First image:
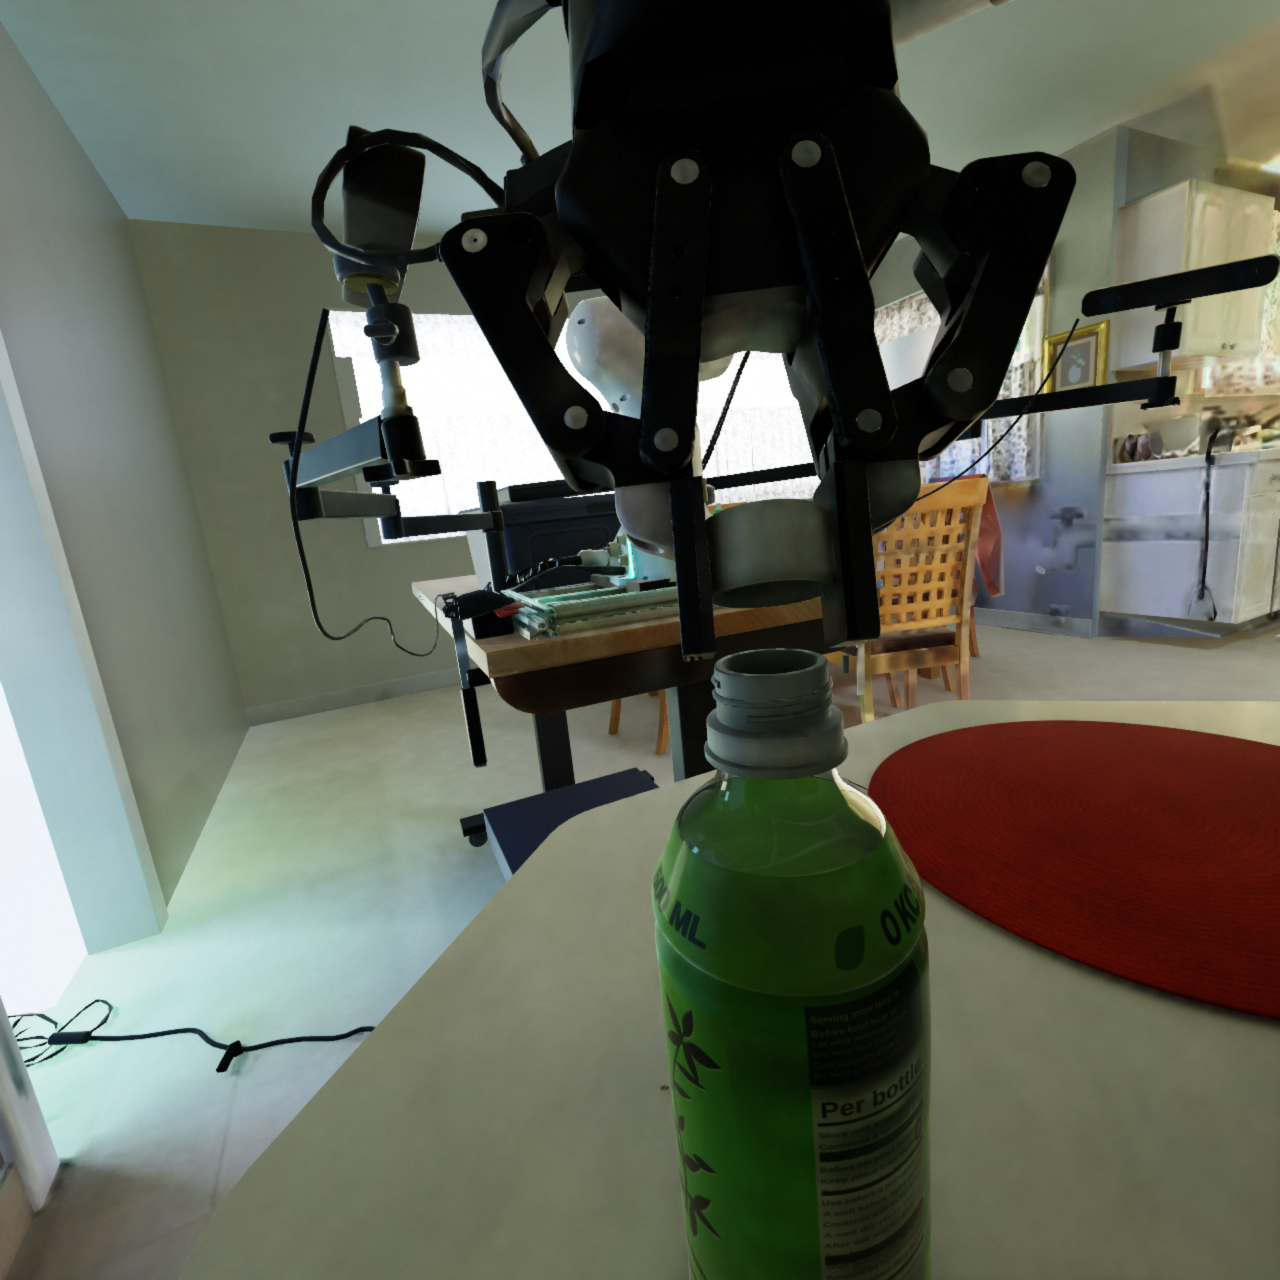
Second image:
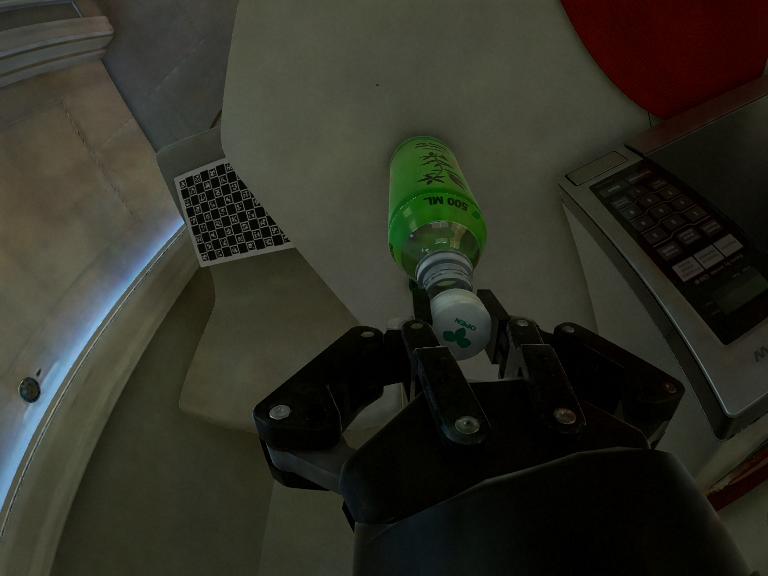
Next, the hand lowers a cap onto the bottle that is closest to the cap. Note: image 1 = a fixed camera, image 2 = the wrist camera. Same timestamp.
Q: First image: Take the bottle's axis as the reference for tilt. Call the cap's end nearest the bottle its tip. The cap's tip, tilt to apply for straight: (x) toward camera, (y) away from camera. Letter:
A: y

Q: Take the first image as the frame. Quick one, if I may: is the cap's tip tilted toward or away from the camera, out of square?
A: Toward

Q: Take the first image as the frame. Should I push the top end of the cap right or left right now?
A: Right

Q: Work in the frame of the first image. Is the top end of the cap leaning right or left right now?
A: Left

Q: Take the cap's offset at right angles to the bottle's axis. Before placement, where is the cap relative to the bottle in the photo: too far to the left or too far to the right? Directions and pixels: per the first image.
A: It's too far to the right.

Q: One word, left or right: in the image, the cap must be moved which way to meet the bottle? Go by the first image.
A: left

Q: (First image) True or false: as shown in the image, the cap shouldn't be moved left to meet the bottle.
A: False
